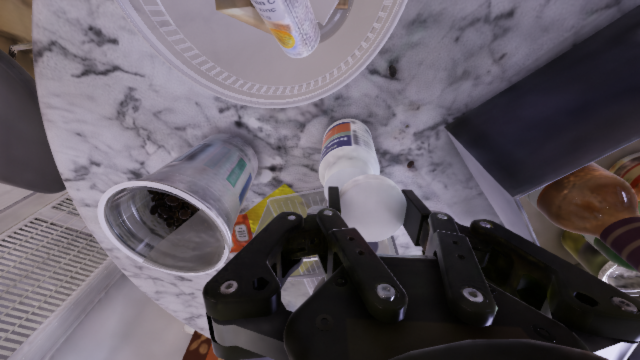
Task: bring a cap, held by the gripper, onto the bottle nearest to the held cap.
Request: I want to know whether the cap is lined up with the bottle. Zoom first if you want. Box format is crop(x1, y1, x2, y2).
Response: crop(300, 130, 440, 270)
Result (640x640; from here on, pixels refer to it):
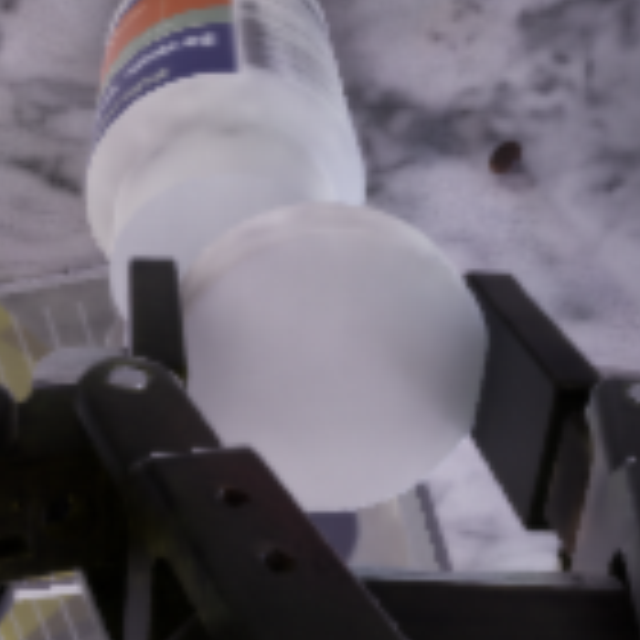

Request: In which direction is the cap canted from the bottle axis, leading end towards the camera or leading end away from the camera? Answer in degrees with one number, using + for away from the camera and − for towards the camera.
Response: +11

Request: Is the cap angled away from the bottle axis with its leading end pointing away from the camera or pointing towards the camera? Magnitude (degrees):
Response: away, 11°

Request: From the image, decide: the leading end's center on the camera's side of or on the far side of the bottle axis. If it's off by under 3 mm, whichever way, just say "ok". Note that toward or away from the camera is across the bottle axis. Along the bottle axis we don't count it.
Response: ok
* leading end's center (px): (315, 344)
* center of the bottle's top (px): (228, 277)
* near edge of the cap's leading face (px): (300, 202)
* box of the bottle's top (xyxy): [108, 174, 350, 368]
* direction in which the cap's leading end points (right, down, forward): [0.04, -0.37, 0.93]
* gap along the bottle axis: 2.05 cm
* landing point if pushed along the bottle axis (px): (302, 266)
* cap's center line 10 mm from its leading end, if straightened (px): (321, 388)
